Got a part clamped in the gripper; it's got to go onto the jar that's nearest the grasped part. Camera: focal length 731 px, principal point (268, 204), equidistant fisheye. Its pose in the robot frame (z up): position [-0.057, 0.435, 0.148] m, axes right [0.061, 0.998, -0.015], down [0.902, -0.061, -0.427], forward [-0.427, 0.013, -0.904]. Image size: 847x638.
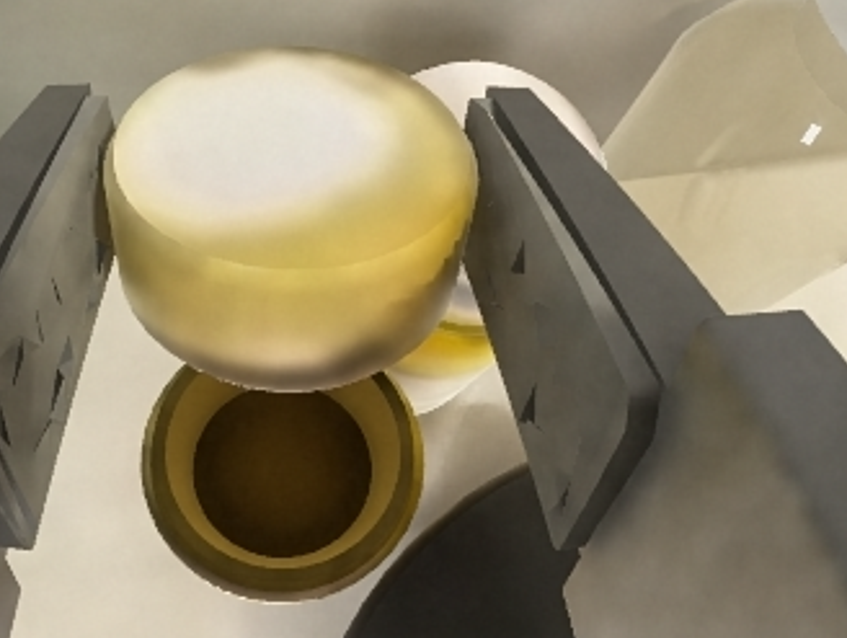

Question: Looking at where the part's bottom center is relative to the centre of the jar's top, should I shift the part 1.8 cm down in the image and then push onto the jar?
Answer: No. Swing the part's upper end 22 degrees down in the image, pivoting on its bottom. Then make that move, and slide it straight on.

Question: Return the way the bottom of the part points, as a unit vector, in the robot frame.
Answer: [0.37, -0.04, -0.93]

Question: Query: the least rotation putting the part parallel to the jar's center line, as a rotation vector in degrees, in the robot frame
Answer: [2, 22, 0]

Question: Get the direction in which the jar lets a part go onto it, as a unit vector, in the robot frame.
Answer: [0.00, 0.00, -1.00]
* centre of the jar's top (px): (283, 451)
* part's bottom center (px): (288, 257)
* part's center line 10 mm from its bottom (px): (290, 176)
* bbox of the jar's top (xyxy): [152, 326, 413, 581]
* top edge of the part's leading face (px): (285, 152)
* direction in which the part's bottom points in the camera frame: [0.00, 0.73, 0.68]
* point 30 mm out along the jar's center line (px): (285, 401)
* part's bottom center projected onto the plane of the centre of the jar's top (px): (287, 285)
